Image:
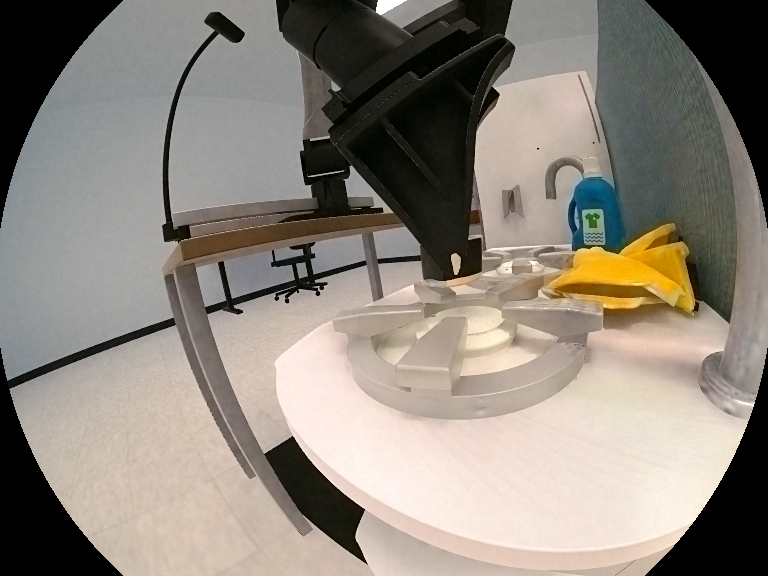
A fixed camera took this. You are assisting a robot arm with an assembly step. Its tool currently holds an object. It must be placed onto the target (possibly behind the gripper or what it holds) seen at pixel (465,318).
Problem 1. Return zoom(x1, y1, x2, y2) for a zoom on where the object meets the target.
zoom(370, 230, 530, 390)
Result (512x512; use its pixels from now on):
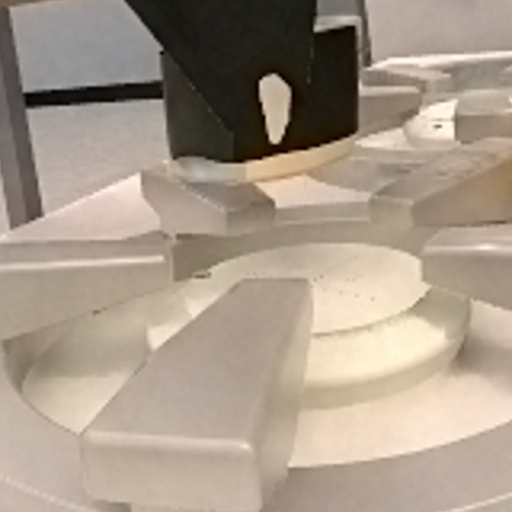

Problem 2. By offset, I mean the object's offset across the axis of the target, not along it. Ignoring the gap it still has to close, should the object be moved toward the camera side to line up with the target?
Yes

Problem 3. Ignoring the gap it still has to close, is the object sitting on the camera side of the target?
No
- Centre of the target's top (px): (306, 282)
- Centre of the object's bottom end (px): (262, 164)
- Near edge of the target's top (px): (313, 332)
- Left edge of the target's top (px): (180, 293)
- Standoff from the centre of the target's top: 19 mm
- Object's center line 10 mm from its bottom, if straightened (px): (255, 107)
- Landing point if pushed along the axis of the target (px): (272, 269)
